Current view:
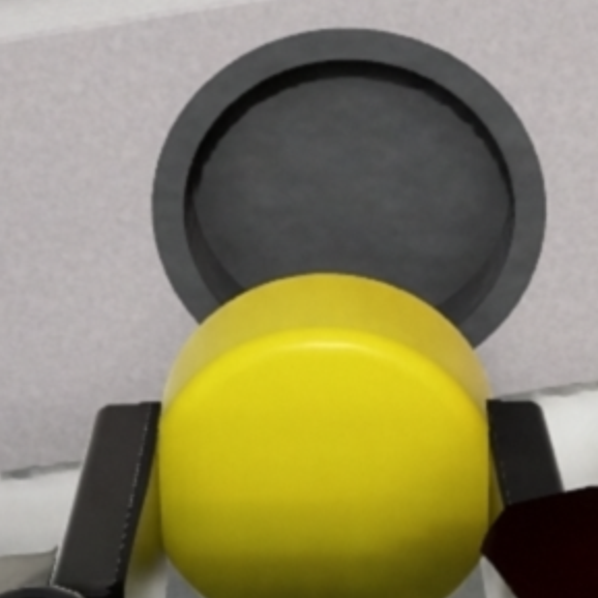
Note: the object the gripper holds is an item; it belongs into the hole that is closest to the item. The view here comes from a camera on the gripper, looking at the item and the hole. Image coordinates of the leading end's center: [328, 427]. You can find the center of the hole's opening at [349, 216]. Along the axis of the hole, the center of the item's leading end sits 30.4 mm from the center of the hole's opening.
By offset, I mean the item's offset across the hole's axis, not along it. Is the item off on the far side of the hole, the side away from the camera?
Yes

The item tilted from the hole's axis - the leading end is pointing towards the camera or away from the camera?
Away

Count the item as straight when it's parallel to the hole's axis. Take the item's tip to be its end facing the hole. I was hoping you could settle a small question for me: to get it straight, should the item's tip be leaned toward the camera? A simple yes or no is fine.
Yes

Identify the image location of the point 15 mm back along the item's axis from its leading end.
[321, 490]

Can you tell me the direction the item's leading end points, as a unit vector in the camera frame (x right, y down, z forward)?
[-0.01, -0.34, 0.94]

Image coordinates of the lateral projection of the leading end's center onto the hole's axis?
[341, 323]

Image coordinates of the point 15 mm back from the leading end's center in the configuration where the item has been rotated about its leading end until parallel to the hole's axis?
[323, 497]

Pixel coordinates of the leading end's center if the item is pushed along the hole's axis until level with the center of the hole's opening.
[338, 311]
